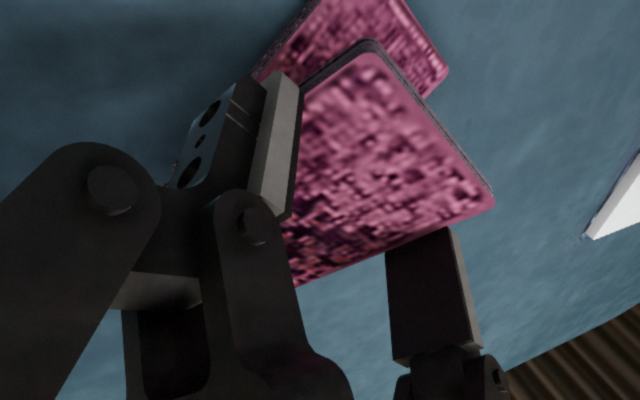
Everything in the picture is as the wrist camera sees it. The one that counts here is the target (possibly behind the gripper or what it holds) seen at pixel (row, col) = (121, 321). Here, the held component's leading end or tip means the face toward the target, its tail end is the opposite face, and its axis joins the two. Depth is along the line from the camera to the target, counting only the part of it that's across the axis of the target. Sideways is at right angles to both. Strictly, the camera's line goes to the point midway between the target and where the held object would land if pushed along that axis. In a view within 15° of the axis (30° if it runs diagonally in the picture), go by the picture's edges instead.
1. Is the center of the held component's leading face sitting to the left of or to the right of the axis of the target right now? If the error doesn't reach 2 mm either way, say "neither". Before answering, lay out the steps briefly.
Leading end at (303, 199), target at (321, 121)
Gap along the axis ≈ 29.3 mm
Pushed straight on, it lands at (270, 146)
Its miss has a component of 56.1 px left
Scale that way ≈ 2.9 px/mm
Offset = 56.1 / 2.9 = 19.3 mm
So: Left
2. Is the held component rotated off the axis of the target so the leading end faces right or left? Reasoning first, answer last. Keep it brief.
Leading end at (303, 199)
10 mm back along its center line: (301, 226)
If it were straight, that would be at (317, 221)
The difference has a component of 16.1 px left
At about 3.58 px/mm, that's 16.1 / 3.58 = 4.5 mm
Its tail end leans asin(4.5 / 10) = 27° that way, so its leading end points right
So: Right
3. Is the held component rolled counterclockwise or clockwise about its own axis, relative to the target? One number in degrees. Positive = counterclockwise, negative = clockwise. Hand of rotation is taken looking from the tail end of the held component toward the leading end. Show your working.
Across its leading end, its midline runs from (225, 138) to (363, 245)
Matched to the target, that would run from (225, 138) to (363, 245)
So it's rolled about 0°
So: 0
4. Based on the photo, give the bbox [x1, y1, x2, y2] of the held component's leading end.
[132, 30, 494, 285]
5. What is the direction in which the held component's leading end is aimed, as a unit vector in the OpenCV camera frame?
[0.04, -0.75, 0.65]
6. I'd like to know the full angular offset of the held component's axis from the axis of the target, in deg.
28°
